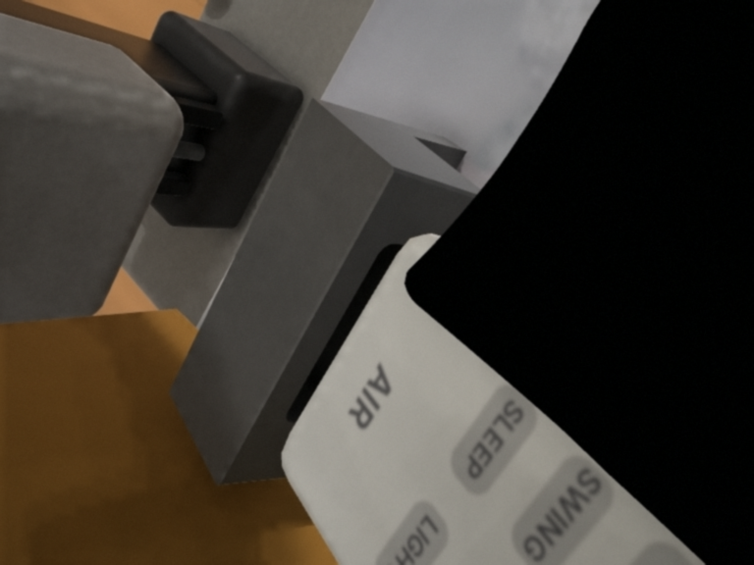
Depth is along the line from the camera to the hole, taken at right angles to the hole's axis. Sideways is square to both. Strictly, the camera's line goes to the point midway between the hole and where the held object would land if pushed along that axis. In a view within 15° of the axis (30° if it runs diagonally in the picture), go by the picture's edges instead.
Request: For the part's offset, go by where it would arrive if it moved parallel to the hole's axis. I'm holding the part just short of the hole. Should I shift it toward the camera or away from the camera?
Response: I should shift it away from the camera.

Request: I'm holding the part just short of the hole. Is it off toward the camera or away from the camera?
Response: It's off toward the camera.
